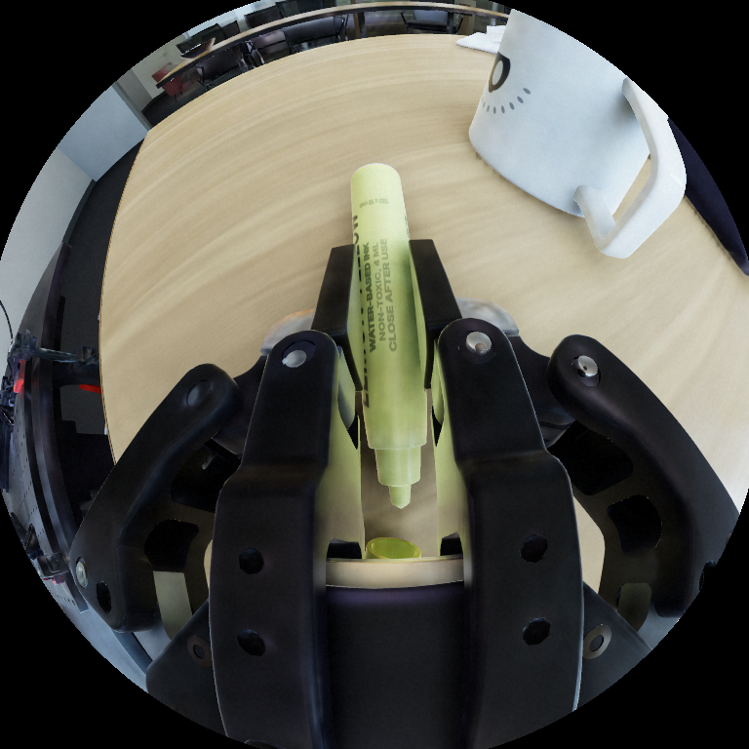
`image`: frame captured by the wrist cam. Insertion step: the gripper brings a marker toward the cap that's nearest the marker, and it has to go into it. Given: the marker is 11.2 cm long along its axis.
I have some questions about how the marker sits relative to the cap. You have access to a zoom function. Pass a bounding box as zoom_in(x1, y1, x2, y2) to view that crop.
zoom_in(260, 360, 480, 580)
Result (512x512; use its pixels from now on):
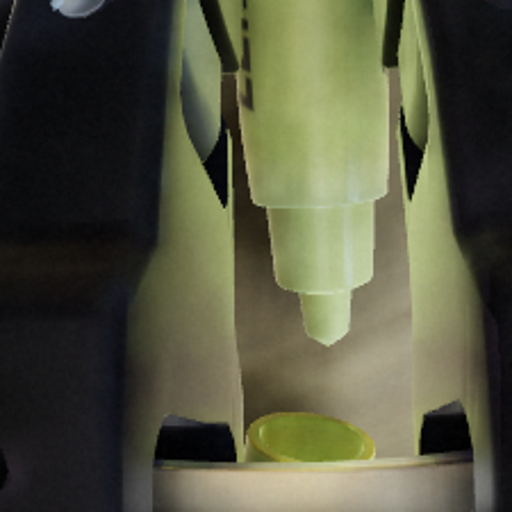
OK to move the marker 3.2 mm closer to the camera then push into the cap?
Not yet. Swing the marker's back end 12 degrees right and 4 degrees farther from the camera, pivoting on its leading end. Then make that move, and guide it straight in.
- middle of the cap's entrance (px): [312, 438]
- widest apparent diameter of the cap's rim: 105 px
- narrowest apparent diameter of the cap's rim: 45 px
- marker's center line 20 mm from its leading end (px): [319, 189]
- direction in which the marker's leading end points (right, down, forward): [0.07, 0.99, -0.11]
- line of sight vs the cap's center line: 63 degrees
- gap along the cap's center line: 11.7 mm
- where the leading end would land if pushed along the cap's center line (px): [312, 427]
